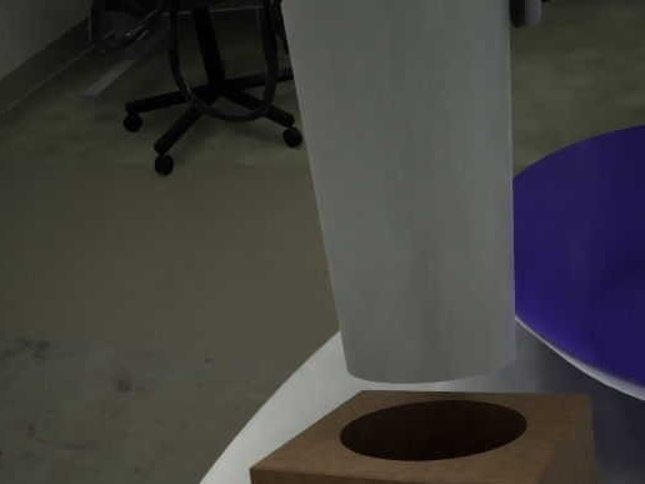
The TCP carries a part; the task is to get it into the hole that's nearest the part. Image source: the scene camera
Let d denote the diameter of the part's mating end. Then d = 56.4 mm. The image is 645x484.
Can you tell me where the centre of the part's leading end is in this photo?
[429, 361]
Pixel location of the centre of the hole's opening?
[431, 427]
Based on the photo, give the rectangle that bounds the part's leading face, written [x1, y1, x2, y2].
[346, 341, 515, 383]
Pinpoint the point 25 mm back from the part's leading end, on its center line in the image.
[421, 282]
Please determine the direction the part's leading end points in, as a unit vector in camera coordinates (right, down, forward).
[0.12, 0.98, 0.14]
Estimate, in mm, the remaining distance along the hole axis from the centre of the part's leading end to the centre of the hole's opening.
20 mm
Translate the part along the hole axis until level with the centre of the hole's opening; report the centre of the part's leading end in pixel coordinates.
[436, 422]
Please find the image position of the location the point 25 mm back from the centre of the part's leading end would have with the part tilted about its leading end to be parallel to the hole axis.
[421, 282]
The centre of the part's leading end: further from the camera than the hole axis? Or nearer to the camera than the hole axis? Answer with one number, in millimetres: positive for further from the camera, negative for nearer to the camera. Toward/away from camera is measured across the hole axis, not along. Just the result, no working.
4
